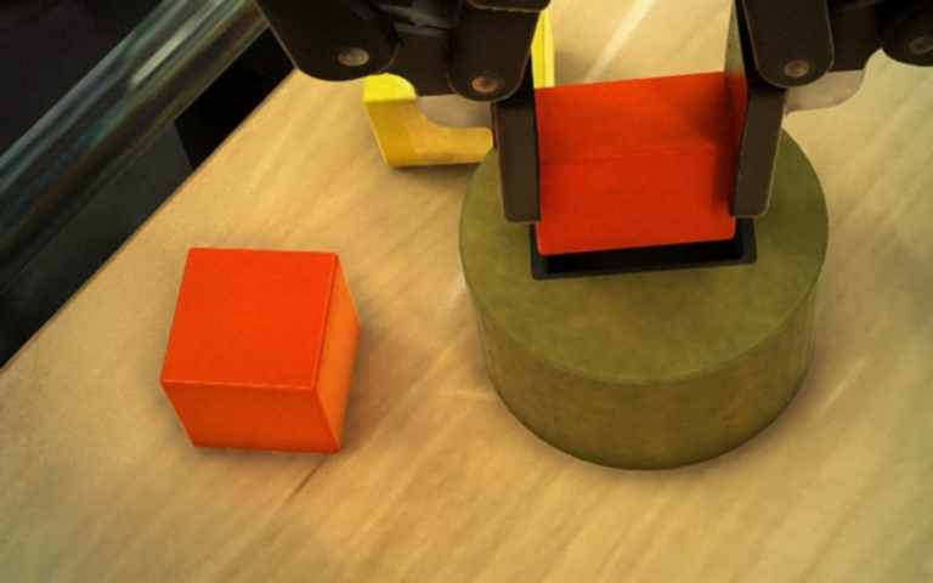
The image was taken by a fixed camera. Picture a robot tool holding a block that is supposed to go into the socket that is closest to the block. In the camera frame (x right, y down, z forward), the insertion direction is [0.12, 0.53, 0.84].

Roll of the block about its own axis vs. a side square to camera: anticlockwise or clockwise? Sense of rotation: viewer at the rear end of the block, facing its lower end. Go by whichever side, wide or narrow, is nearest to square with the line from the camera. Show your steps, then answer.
Across its lower end, its midline runs from [535, 216] to [730, 199]
Square to the camera, that would run from [535, 209] to [731, 206]
So it's rolled about 5° anticlockwise
=> anticlockwise

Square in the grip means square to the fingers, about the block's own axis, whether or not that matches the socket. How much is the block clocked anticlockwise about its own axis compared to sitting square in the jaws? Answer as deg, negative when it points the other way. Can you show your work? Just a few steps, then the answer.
Across its lower end, its midline runs from [535, 216] to [730, 199]
Square in the fingers, that would run from [535, 213] to [731, 201]
So it's rolled about 2° anticlockwise
=> 2

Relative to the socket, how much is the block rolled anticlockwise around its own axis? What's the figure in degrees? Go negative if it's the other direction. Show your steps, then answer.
Across its lower end, its midline runs from [535, 216] to [730, 199]
Matched to the socket, that would run from [535, 214] to [731, 201]
So it's rolled about 1° anticlockwise
=> 1

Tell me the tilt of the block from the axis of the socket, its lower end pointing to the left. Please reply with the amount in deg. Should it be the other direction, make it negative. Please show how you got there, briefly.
Lower end at [632, 207]
20 mm back along its center line: [632, 145]
If it were straight, that would be at [629, 144]
The difference has a component of 2.9 px to the right
At about 5.6 px/mm, that's 2.9 / 5.6 = 0.5 mm
Its rear end leans asin(0.5 / 20) = 1° that way, so its lower end points to the left
=> 1

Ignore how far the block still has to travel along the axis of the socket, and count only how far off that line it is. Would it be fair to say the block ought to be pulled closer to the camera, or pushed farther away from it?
pushed

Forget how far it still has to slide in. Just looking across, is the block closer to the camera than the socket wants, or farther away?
closer

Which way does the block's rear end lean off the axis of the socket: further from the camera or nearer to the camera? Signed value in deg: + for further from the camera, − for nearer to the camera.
-1

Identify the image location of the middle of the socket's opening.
[640, 221]

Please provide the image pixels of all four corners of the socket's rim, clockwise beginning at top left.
[539, 185], [735, 169], [746, 258], [544, 274]

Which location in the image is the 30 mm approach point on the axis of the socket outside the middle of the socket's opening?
[636, 127]

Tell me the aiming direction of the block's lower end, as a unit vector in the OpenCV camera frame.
[0.09, 0.51, 0.85]

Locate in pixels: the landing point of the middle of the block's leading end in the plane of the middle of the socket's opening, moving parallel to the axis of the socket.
[634, 231]
